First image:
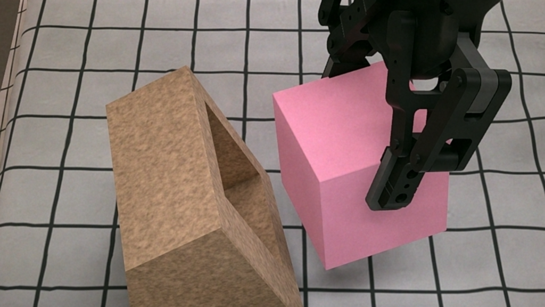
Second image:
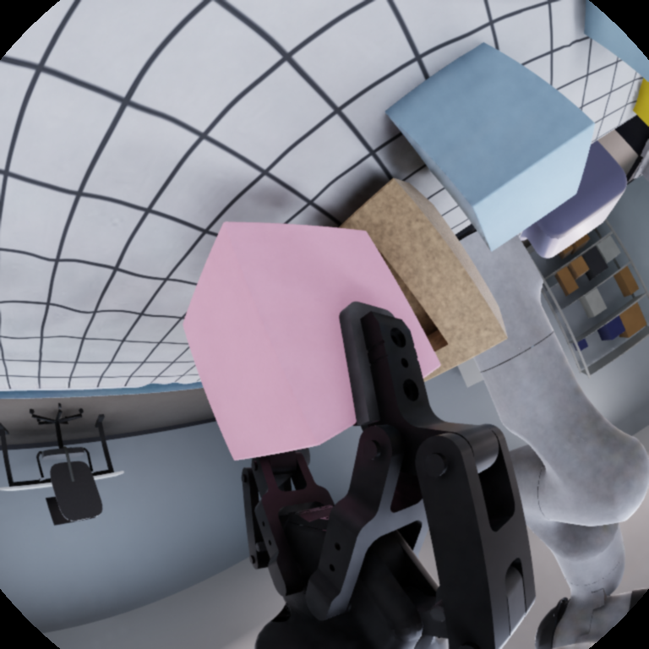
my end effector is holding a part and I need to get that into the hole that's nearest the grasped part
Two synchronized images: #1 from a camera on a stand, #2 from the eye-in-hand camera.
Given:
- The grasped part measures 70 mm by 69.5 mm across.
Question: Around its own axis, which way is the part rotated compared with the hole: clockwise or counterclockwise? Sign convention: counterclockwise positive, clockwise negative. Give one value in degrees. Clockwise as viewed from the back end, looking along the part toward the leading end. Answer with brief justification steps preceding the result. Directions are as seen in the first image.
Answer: Across its leading end, its midline runs from (276, 139) to (322, 228)
Matched to the hole, that would run from (276, 140) to (322, 227)
So it's rolled about 1° counterclockwise
Final answer: 1
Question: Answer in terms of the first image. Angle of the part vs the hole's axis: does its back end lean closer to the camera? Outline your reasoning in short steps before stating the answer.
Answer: If it were straight, the part would be seen about 80° from end-on
It's seen about 101° from end-on
Its back end leans 101 - 80 = 21° farther from the camera, so its leading end points closer to the camera
Final answer: no
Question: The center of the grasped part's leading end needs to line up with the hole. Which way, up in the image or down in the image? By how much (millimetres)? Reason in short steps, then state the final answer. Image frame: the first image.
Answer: Leading end at (298, 182), hole at (244, 184)
Gap along the axis ≈ 27.5 mm
Pushed straight in, it lands at (252, 203)
Its miss has a component of 20.9 px down in the image
Scale that way ≈ 1.87 px/mm
Offset = 20.9 / 1.87 = 11.2 mm
Final answer: up, 11.2 mm
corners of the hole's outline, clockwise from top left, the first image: (204, 99), (260, 174), (283, 269), (224, 196)
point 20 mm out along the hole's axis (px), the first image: (277, 168)
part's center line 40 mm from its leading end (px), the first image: (368, 160)
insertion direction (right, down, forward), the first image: [-0.89, 0.42, 0.18]
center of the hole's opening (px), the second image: (367, 326)
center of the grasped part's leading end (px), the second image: (353, 329)
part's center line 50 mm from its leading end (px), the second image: (270, 352)
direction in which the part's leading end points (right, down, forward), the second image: [0.72, -0.17, 0.68]
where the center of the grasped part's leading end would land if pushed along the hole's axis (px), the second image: (370, 309)
